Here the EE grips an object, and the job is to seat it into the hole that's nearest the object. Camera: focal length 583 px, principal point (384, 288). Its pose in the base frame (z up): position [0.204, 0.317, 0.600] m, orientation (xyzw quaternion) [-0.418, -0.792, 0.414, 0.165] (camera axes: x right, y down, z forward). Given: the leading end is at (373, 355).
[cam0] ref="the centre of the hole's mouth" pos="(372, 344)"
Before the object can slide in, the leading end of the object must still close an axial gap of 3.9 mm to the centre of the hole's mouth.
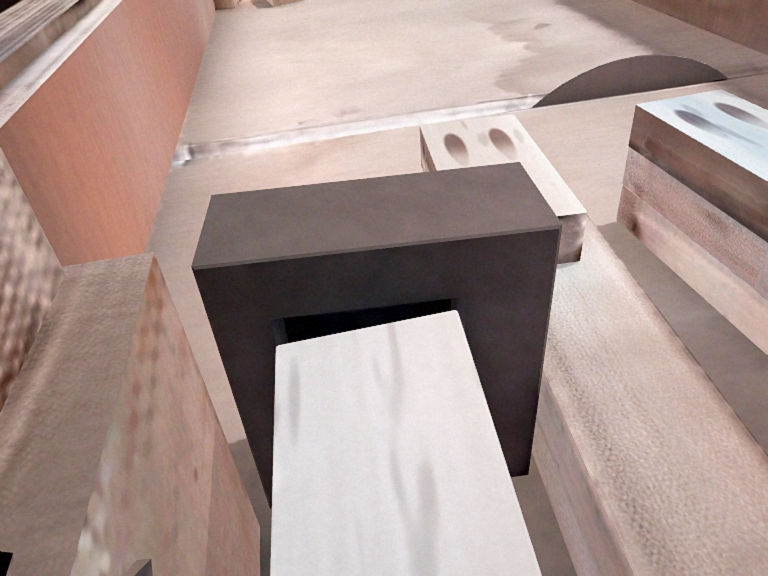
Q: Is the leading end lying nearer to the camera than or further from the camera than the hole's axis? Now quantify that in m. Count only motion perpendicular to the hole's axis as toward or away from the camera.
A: 0.000 m
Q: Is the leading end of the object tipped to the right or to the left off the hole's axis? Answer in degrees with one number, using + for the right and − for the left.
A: -1
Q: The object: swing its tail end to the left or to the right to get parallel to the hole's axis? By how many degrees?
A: 1 degree left
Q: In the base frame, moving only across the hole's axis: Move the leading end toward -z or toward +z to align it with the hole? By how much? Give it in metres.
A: 0.000 m
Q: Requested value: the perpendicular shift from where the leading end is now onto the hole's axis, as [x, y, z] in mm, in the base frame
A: [-0.1, 0.1, -0.1]
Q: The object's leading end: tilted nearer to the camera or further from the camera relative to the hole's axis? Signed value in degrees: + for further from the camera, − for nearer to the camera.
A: -4
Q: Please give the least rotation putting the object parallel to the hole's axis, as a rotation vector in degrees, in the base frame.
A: [3, -3, -1]
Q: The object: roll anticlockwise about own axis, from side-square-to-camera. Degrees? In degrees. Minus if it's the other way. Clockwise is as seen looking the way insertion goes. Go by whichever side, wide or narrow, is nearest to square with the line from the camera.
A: 4
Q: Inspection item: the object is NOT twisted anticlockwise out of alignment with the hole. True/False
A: False
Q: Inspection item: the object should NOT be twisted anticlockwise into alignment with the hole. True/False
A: True
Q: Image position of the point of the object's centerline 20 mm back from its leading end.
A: (383, 423)
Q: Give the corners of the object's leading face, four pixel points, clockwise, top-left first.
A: (275, 344), (457, 308), (462, 364), (297, 397)
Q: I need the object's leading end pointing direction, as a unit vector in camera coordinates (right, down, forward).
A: [-0.12, -0.65, 0.75]
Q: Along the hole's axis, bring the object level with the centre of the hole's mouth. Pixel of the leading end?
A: (371, 344)
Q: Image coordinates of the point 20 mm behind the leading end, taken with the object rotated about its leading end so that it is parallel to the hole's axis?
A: (381, 419)
